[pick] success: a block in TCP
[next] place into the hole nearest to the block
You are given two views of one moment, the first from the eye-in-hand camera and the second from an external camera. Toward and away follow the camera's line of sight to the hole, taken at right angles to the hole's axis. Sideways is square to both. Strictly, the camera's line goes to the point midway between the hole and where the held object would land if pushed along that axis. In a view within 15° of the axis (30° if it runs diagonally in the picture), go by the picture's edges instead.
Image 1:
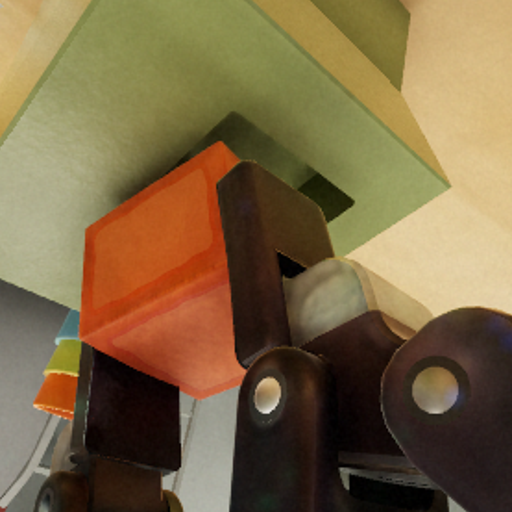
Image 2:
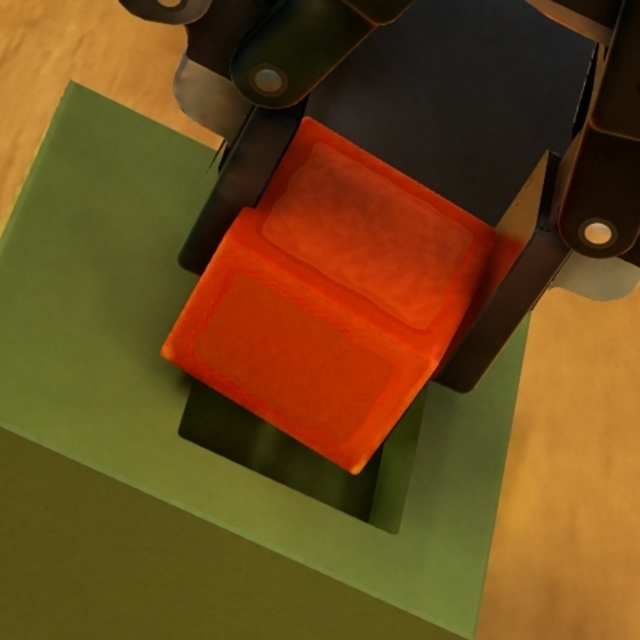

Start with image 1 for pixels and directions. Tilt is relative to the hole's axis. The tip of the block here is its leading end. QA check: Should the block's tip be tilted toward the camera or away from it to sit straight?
The tip should be tilted 3° away from the camera.
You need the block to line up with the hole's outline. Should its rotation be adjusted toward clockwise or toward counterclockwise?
It should be adjusted toward counterclockwise.
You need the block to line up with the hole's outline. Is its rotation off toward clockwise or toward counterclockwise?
It's off toward clockwise.
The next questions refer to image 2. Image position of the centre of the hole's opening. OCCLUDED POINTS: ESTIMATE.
[309, 403]
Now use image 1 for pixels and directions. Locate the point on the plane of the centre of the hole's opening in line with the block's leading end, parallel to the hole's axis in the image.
[202, 214]
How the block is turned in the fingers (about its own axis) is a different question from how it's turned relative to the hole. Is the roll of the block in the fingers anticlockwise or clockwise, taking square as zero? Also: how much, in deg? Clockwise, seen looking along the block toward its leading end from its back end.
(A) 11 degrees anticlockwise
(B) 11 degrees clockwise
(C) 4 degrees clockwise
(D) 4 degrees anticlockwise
B
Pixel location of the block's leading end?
[203, 231]
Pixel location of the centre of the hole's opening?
[235, 212]
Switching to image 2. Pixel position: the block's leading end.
[299, 346]
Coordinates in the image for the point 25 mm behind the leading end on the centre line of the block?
[361, 247]
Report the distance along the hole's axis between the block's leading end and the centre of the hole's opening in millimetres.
5.4 mm
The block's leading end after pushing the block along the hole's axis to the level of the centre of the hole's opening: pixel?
[285, 367]
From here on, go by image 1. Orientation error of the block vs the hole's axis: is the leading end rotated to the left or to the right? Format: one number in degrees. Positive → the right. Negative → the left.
-1
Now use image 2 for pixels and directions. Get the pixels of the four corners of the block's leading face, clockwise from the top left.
[245, 222], [432, 338], [356, 479], [156, 356]
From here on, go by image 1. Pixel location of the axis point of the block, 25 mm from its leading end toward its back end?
[212, 327]
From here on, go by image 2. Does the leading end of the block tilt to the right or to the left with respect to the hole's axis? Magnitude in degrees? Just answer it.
0 degrees
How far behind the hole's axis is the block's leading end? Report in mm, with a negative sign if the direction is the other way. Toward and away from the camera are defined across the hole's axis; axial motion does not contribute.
+4.2
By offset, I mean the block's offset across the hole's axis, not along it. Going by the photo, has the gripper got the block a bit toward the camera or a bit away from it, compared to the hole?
A bit away from the camera, 4.2 mm.
